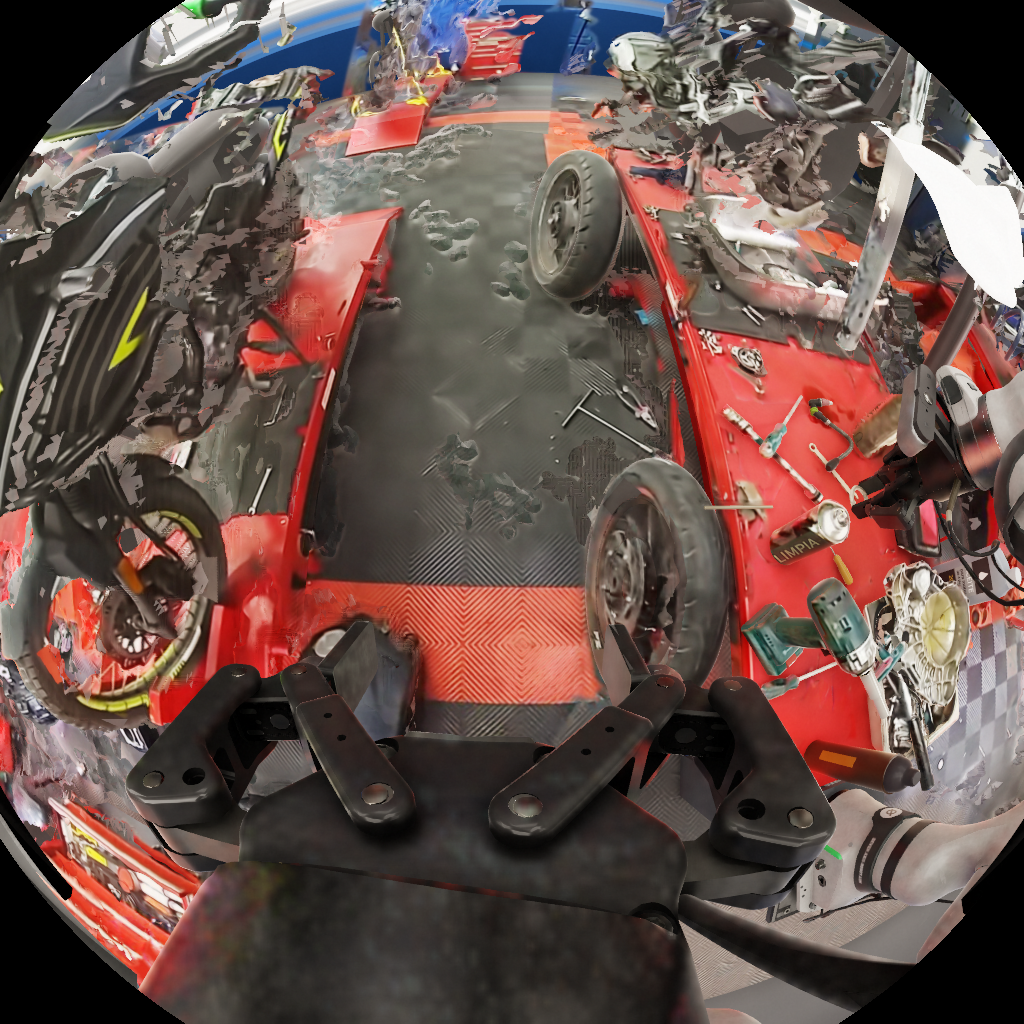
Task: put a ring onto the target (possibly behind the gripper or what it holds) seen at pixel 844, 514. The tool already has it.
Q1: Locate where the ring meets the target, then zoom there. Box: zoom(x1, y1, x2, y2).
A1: zoom(790, 460, 890, 560)
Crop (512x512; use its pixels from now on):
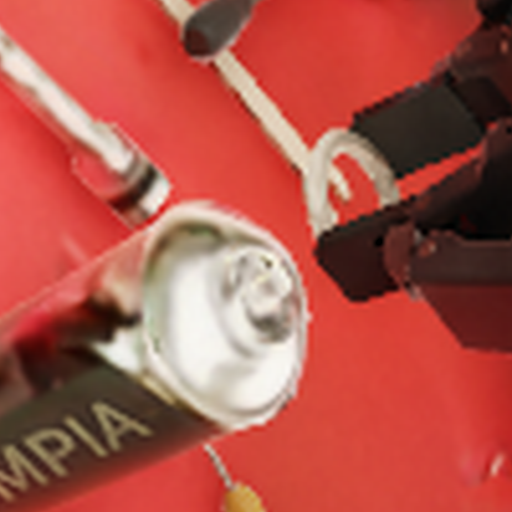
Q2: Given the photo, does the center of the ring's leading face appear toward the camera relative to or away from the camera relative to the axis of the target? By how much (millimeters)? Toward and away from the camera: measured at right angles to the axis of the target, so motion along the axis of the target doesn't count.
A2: 4.0 mm away
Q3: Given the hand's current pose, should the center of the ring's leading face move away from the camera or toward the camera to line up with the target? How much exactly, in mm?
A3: 4.0 mm toward
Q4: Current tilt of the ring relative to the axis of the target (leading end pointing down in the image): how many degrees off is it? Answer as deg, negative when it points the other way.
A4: -7
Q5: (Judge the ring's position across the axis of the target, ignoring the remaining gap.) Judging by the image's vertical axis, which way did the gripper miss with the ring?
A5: Up
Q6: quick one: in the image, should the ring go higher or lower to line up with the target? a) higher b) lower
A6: b
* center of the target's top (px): [280, 281]
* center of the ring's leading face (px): [348, 209]
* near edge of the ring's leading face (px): [311, 231]
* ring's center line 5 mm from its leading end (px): [361, 204]
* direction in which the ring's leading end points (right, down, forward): [-0.08, 0.24, 0.97]
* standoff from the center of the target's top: 31.9 mm
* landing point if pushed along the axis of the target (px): [276, 251]
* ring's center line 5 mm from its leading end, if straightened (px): [360, 202]
